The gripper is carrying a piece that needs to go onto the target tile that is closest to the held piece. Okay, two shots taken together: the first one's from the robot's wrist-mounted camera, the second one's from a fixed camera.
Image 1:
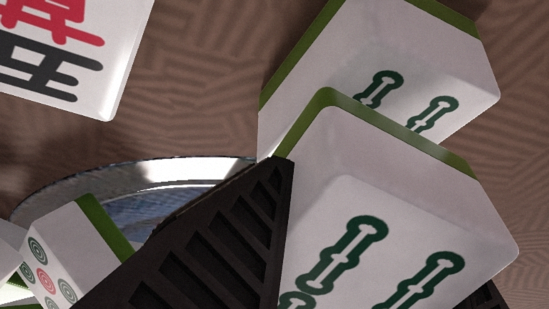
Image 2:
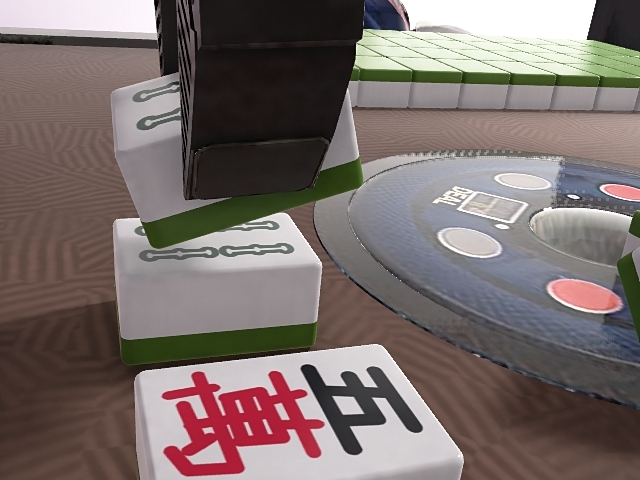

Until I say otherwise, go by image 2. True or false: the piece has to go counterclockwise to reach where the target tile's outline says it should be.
True.
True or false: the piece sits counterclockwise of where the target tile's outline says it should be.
False.
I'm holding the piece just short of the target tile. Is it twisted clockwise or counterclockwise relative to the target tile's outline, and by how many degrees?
Clockwise, 2 degrees.
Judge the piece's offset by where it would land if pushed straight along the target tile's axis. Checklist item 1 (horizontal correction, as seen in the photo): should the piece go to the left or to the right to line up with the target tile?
Left
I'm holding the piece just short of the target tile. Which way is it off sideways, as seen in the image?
Right.
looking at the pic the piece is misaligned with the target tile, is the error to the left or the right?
to the right
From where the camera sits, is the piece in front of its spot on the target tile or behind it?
in front
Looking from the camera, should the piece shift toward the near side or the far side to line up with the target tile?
Far side
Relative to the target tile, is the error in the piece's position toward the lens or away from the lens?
Toward the lens
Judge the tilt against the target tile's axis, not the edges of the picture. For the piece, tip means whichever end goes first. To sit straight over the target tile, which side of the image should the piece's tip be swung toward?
Left
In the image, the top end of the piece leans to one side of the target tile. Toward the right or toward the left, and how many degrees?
Toward the left, 16°
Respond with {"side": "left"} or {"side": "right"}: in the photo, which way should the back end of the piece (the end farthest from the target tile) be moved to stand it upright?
{"side": "right"}
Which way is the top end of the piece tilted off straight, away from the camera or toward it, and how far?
Toward the camera, 11 degrees
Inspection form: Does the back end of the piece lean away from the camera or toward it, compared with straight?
The back end leans 11° toward the camera.
